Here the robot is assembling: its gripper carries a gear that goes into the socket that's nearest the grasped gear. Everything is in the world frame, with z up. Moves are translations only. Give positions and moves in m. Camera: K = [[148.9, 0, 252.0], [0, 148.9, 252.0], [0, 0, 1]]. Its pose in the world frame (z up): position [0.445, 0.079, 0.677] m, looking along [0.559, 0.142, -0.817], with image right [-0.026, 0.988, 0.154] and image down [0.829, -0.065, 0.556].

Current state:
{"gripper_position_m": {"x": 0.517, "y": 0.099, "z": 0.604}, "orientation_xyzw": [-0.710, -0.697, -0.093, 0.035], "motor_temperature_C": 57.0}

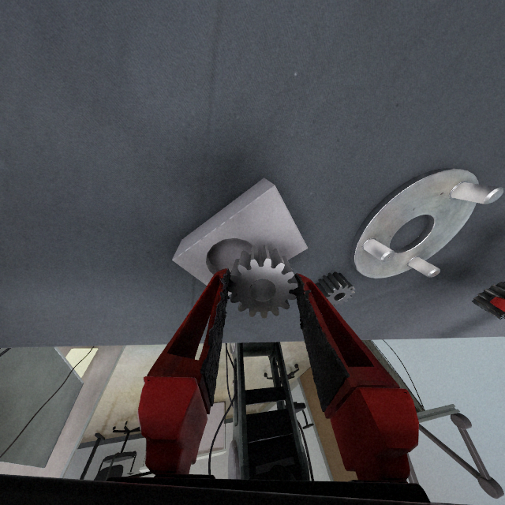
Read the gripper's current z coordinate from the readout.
0.604 m

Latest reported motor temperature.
57.0 C

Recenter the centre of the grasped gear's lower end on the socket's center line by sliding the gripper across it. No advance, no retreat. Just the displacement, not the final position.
{"x": 0.002, "y": -0.020, "z": 0.000}
